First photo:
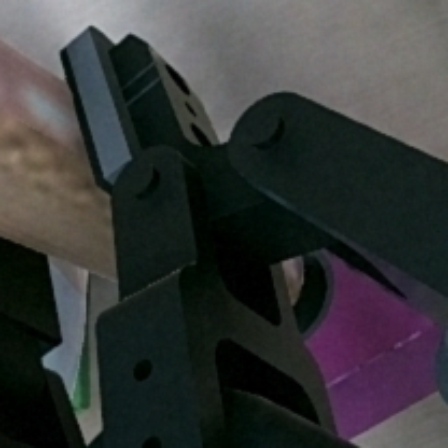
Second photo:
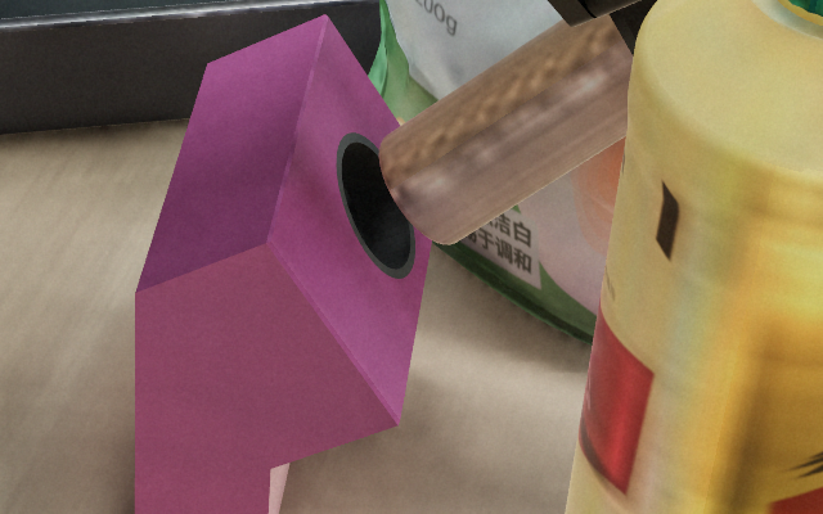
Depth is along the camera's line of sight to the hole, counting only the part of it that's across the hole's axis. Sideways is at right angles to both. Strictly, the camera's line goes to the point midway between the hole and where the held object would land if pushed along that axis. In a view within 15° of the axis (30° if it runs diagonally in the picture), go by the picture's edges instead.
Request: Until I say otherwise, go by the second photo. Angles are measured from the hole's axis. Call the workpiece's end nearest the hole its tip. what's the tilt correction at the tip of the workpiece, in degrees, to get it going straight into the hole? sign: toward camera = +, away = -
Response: +3°
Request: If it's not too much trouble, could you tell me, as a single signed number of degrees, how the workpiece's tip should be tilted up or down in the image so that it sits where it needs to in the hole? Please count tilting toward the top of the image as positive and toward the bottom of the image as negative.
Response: +11°
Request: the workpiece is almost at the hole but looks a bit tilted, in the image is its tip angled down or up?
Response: its tip is angled down.
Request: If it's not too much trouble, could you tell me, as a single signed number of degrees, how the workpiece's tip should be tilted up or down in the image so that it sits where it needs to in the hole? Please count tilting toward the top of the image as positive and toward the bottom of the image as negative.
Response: +11°
